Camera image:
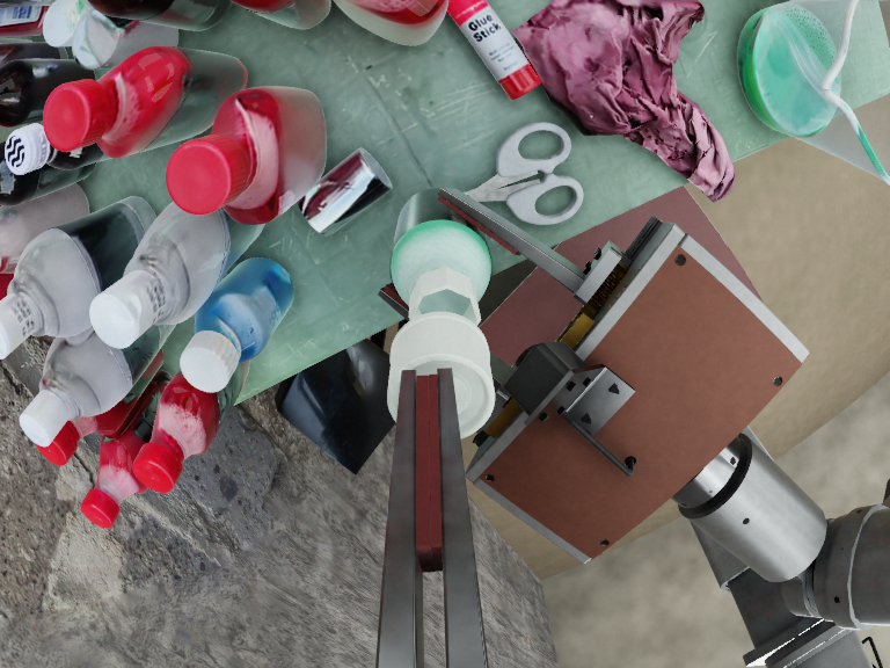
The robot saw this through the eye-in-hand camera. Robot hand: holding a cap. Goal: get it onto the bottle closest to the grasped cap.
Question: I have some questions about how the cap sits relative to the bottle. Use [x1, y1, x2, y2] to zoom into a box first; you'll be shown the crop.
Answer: [300, 230, 510, 440]
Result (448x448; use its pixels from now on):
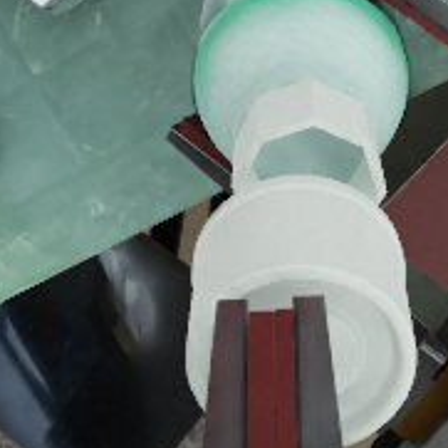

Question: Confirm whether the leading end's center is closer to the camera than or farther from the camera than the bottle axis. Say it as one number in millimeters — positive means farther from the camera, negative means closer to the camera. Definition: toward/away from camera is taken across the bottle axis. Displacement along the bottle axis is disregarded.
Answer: 1.8

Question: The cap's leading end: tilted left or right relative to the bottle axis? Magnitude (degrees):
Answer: 1° right

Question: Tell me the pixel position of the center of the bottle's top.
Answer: [309, 188]

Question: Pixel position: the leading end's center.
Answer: [298, 267]

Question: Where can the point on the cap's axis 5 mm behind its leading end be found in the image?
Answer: [298, 284]

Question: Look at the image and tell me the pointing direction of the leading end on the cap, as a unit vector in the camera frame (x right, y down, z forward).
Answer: [-0.02, -0.45, 0.89]

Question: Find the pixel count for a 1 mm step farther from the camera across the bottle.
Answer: 5.3

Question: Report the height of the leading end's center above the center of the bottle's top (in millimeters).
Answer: 20.7

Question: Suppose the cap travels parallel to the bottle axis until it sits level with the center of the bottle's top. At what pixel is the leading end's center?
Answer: [294, 199]

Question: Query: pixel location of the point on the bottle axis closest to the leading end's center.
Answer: [315, 255]
